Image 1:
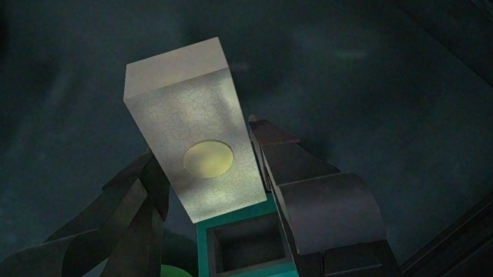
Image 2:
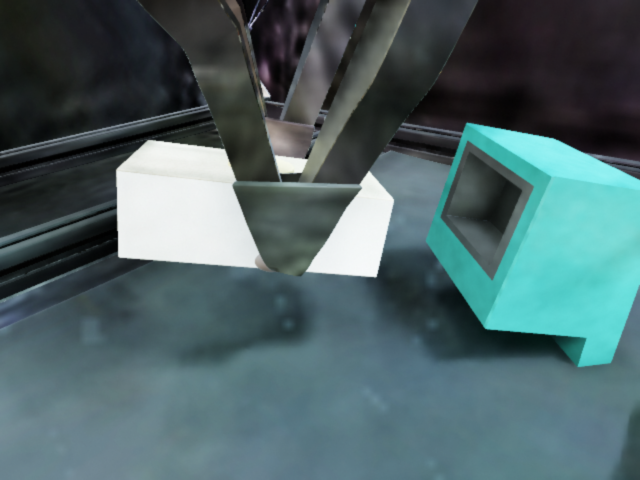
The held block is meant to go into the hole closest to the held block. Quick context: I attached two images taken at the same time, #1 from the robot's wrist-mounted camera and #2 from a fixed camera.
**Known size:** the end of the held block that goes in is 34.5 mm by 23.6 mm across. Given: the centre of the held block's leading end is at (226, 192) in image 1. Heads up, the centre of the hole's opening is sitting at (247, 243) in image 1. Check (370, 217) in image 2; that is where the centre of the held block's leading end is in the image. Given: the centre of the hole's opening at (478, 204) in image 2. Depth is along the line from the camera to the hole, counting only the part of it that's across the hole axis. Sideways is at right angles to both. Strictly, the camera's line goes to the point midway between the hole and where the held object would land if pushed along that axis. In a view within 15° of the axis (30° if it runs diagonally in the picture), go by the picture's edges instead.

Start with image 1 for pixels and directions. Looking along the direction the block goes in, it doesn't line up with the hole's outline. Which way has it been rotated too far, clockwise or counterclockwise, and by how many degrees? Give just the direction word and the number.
counterclockwise 5
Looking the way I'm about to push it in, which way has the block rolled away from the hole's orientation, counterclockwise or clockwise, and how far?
Counterclockwise, 5°.
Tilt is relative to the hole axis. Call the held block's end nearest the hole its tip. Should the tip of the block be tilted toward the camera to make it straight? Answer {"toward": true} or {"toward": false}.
{"toward": false}
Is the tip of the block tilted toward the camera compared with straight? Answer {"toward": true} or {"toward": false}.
{"toward": true}
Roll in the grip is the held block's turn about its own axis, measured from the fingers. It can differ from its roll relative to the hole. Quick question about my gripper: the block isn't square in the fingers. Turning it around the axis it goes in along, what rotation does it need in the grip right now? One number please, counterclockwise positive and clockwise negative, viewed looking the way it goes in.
-6°
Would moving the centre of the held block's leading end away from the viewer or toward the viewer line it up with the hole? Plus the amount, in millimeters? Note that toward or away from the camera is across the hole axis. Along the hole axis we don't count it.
8.8 mm toward
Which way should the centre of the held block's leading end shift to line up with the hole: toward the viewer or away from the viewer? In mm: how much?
8.8 mm toward
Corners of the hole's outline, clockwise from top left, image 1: (213, 231), (276, 215), (286, 257), (216, 274)
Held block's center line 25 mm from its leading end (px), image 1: (211, 155)
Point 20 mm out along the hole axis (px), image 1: (239, 223)
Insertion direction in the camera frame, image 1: [0.21, 0.69, 0.69]
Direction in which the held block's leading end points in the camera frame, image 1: [0.21, 0.71, 0.67]
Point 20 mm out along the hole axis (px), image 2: (420, 196)
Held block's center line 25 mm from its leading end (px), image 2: (290, 209)
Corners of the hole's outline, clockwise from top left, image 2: (469, 151), (522, 190), (489, 266), (446, 215)
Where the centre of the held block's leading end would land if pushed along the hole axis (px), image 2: (471, 231)
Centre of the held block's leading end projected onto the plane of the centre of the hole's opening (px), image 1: (242, 229)
